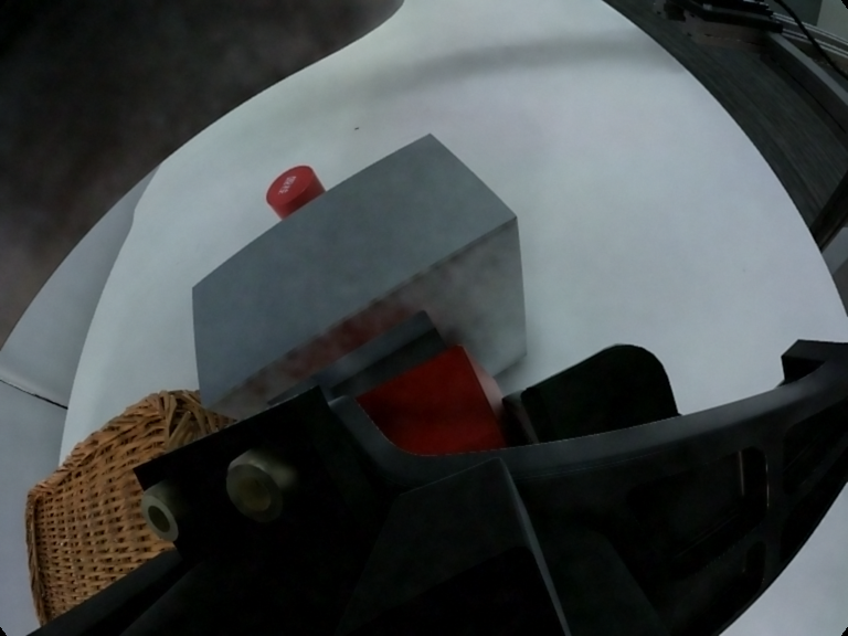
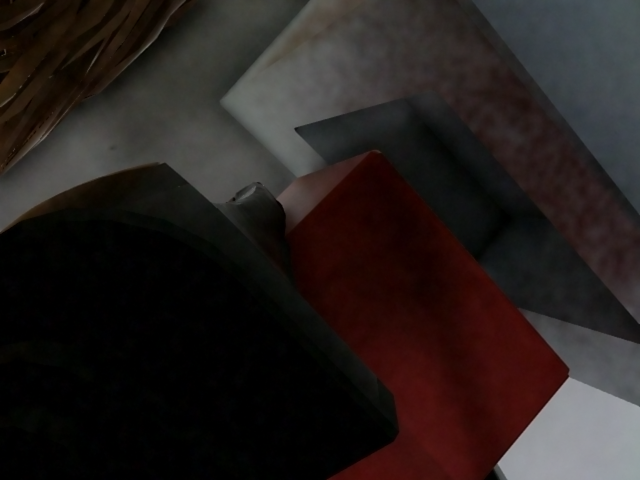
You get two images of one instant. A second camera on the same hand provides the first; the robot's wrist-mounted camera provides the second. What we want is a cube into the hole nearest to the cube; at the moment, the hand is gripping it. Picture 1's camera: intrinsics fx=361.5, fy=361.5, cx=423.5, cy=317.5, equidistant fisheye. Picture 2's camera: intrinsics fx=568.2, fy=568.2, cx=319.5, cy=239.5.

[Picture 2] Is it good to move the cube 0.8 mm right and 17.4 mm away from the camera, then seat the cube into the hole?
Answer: Not yet. That move goes the wrong way. Tilt the cube's back end 5° right, pivoting on its leading end. Turn it 7° clockwise, as seen from its back end. Move the cube 0.8 mm right and 17.4 mm towards the camera. Then push it straight in.

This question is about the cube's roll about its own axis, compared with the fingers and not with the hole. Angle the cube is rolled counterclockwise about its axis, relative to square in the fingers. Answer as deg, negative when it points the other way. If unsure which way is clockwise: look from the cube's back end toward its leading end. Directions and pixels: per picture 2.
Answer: 7

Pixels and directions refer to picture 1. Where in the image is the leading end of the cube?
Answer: (417, 396)

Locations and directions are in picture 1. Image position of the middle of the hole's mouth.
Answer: (376, 385)

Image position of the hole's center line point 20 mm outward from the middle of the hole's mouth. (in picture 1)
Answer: (402, 441)

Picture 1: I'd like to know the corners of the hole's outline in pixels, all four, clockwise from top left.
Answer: (264, 403), (424, 308), (461, 370), (347, 433)

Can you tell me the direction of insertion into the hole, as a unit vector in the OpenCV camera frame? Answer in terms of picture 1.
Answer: [-0.43, -0.75, 0.51]

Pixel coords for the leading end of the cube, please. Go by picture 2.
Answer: (414, 257)

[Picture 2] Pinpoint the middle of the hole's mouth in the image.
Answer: (448, 222)

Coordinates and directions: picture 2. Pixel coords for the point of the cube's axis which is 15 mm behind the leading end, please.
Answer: (362, 313)

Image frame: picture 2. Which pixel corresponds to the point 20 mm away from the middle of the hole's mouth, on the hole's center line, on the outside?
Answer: (374, 316)

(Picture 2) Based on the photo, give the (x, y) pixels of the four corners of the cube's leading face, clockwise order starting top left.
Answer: (299, 175), (378, 144), (576, 373), (435, 324)

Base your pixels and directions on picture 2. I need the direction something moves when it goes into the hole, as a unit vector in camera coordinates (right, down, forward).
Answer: [0.62, -0.77, 0.16]

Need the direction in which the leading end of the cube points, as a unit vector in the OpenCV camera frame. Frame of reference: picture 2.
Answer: [0.69, -0.70, 0.18]

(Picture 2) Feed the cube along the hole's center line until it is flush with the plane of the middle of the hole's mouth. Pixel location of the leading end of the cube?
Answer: (426, 241)

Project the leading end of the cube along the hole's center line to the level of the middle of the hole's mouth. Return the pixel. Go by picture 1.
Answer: (412, 387)

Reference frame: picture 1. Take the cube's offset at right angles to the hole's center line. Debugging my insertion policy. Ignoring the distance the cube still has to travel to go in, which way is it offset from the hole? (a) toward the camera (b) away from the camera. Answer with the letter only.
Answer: b

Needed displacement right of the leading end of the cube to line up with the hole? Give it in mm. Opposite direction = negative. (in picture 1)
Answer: -10.6
